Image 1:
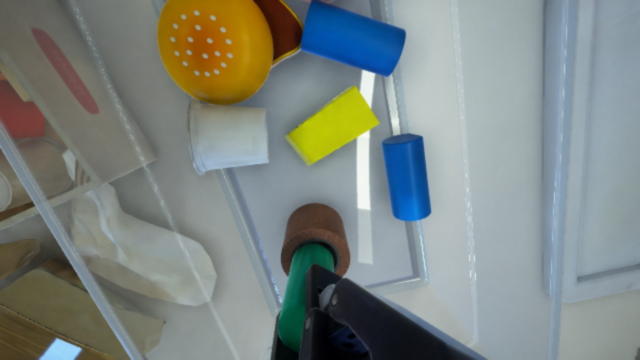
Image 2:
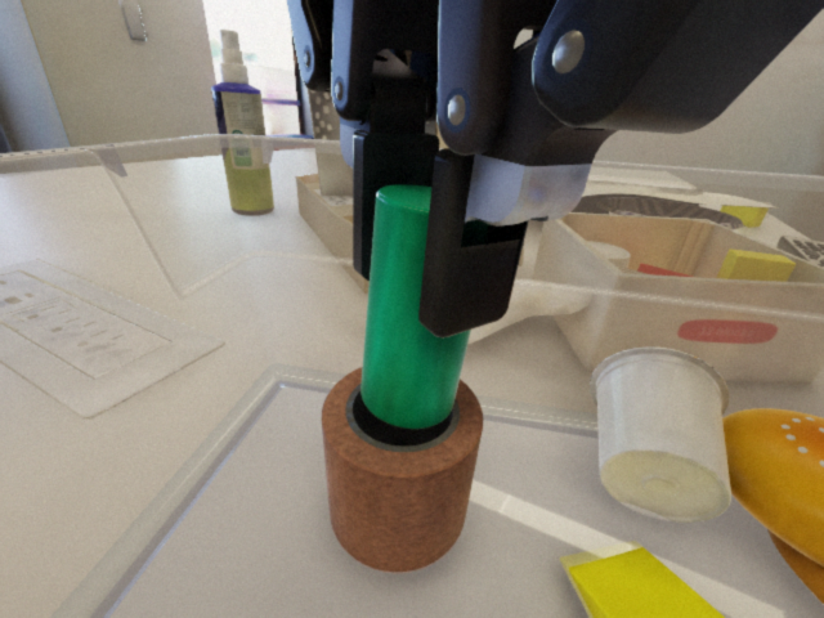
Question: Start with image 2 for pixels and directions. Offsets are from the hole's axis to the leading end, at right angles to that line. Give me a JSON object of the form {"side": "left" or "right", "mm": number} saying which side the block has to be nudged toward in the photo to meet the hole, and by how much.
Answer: {"side": "left", "mm": 1}
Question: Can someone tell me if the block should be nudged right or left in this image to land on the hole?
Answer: It should be nudged left.
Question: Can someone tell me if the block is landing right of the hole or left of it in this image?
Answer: It's landing right of it.
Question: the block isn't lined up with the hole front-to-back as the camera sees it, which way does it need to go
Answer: forward, toward the camera
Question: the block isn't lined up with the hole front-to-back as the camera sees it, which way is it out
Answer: back, away from the camera
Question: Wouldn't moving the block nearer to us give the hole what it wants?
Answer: Yes
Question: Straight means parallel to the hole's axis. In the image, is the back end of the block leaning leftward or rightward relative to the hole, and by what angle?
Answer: Rightward, 5°
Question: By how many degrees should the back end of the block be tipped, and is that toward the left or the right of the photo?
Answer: 5°, toward the left.
